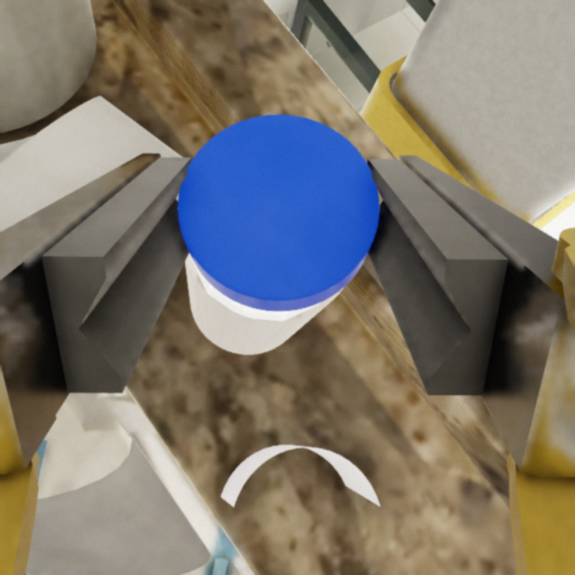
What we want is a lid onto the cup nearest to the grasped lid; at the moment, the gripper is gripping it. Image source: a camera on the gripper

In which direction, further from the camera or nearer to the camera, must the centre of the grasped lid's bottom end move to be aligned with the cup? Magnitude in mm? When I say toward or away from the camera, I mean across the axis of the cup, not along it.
2.8 mm nearer
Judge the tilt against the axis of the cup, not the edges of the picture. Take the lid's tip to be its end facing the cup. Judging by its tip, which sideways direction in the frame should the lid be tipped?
Left
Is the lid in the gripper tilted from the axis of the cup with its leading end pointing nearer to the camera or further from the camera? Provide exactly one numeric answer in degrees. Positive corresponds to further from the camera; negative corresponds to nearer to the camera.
5.7
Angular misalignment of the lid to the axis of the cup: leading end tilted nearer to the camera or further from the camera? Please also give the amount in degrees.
5.7° further
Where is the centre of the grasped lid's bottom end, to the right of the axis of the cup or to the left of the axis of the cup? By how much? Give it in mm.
0.1 mm right
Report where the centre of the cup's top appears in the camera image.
x=271, y=238
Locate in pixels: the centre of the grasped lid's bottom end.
x=279, y=219
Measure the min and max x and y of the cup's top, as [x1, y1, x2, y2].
[192, 169, 345, 313]
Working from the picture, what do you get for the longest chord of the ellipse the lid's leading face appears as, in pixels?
188
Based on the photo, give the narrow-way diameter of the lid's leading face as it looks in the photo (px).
174
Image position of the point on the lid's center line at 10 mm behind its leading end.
x=278, y=202
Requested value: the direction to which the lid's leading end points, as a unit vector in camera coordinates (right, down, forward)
[-0.01, 0.27, 0.96]
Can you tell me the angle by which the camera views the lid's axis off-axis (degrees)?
22.9
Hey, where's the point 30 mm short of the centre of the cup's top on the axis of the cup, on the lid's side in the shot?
x=294, y=179
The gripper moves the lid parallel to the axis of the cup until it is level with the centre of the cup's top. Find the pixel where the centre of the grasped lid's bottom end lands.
x=275, y=229
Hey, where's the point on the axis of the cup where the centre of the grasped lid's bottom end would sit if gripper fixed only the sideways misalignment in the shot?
x=274, y=229
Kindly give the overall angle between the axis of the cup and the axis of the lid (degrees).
10.3
